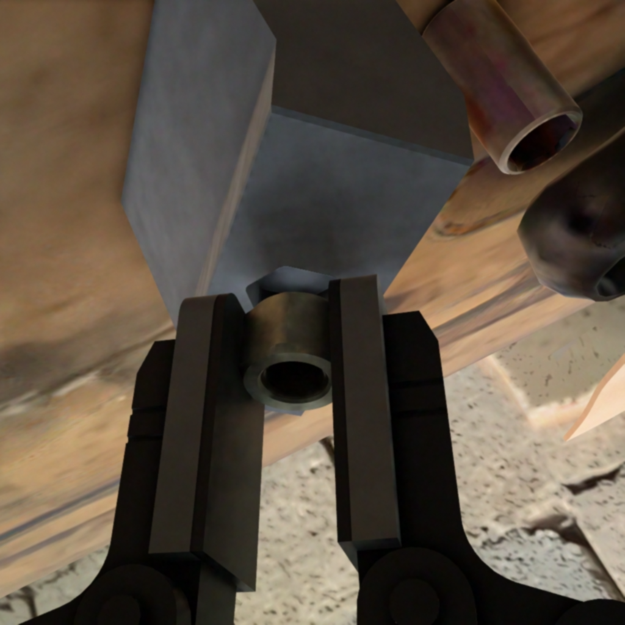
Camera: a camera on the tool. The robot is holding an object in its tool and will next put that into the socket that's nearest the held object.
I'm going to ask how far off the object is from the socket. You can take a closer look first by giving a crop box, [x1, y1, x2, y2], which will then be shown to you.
[150, 120, 510, 480]
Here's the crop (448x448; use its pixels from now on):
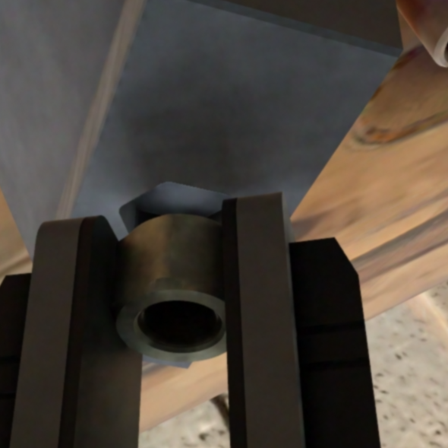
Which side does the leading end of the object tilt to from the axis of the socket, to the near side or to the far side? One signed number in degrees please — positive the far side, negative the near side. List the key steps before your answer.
If it were straight, the object would be seen about 55° from end-on
It's seen about 51° from end-on
Its tail end leans 55 - 51 = 4° to the near side, so its leading end points to the far side
So: 4
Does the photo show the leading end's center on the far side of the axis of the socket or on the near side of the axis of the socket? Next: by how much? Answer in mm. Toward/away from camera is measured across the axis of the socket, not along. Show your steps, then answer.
Leading end at (183, 253), socket at (181, 222)
Gap along the axis ≈ 11.0 mm
Pushed straight in, it lands at (186, 183)
Its miss has a component of 38.5 px to the near side
Scale that way ≈ 4.6 px/mm
Offset = 38.5 / 4.6 = 8.4 mm
So: 8.4 mm to the near side
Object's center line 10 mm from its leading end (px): (179, 320)
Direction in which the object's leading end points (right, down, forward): [0.03, -0.76, 0.64]
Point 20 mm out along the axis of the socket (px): (176, 351)
